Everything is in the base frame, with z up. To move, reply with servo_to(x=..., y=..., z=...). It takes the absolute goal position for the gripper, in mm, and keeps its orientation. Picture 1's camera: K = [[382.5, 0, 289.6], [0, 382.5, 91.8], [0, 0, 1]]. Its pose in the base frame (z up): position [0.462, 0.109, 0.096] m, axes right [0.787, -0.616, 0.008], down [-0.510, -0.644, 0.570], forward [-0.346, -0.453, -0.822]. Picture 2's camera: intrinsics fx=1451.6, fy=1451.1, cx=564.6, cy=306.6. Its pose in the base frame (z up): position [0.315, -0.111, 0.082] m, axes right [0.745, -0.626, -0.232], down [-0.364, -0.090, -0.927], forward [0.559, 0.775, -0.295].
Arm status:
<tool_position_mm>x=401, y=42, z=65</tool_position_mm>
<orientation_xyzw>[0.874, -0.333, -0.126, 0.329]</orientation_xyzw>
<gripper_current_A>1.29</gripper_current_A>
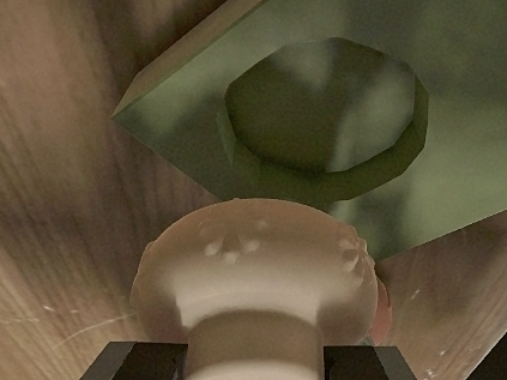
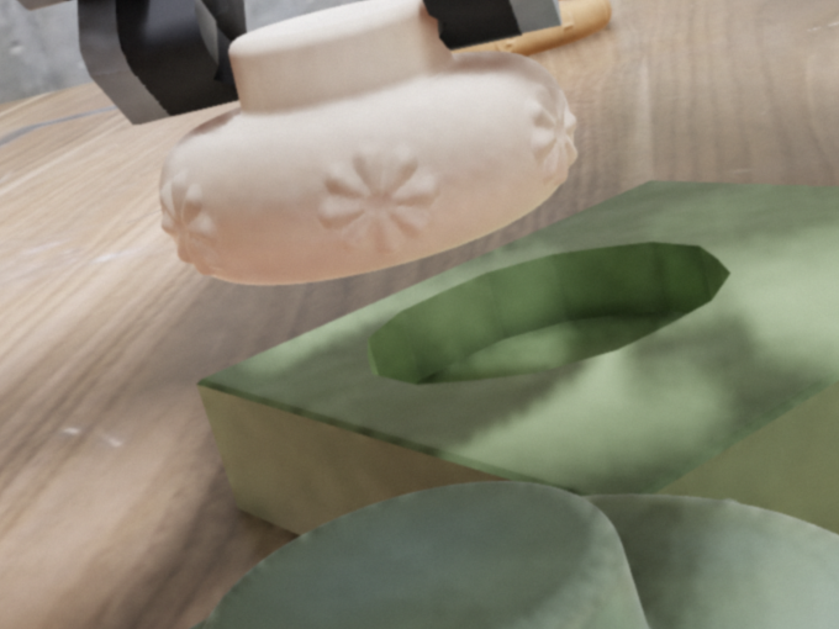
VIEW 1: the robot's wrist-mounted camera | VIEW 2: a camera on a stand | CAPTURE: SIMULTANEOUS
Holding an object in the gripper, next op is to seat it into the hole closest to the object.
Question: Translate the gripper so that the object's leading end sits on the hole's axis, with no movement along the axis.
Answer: servo_to(x=426, y=48, z=65)
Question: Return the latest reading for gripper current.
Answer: 1.29 A
